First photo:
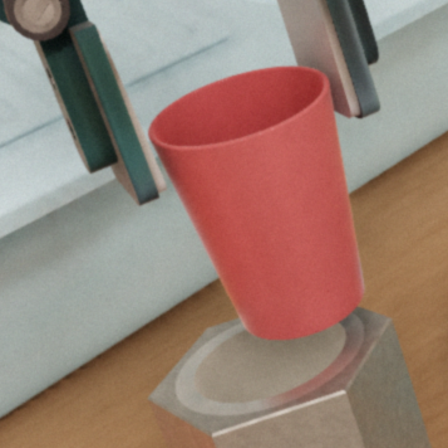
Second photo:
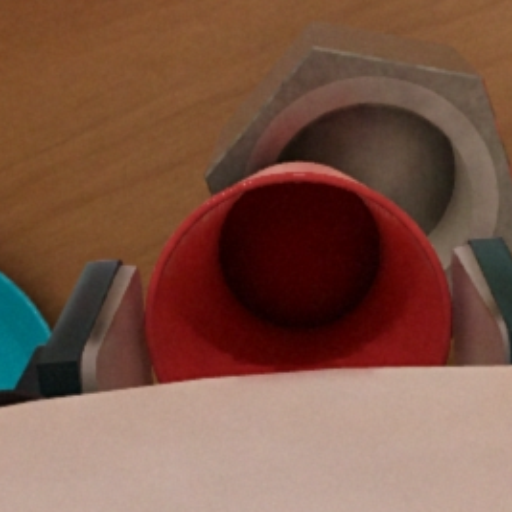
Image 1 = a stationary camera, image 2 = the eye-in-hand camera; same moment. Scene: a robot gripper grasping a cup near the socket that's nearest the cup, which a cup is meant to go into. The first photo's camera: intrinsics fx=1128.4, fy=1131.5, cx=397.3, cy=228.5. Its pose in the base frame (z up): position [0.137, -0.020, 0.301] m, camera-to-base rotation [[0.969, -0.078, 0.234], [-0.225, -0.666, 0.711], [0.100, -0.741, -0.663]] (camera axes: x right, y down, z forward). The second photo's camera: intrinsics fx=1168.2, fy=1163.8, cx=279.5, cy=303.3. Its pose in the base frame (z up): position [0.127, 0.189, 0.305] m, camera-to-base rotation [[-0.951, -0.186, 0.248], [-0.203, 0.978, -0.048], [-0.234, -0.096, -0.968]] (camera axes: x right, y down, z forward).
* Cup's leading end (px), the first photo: (303, 302)
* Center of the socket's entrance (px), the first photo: (269, 356)
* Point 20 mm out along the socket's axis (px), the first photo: (243, 284)
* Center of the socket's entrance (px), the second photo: (368, 205)
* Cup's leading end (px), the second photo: (299, 247)
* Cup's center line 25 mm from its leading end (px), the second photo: (299, 279)
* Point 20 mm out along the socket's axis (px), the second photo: (374, 235)
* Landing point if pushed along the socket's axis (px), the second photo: (299, 237)
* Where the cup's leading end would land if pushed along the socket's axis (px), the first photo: (311, 326)

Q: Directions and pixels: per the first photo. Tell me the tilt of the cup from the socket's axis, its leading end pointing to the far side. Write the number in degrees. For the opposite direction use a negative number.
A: 5

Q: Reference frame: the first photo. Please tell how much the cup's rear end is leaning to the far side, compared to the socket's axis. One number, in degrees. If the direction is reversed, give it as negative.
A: -5

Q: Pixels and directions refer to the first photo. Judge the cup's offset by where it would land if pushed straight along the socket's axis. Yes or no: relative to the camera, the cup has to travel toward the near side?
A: Yes

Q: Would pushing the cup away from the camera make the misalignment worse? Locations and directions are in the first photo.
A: Yes

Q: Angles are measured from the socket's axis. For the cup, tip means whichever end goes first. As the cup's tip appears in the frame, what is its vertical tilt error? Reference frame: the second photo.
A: Tip tilted down

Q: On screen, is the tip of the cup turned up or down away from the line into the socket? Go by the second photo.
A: down
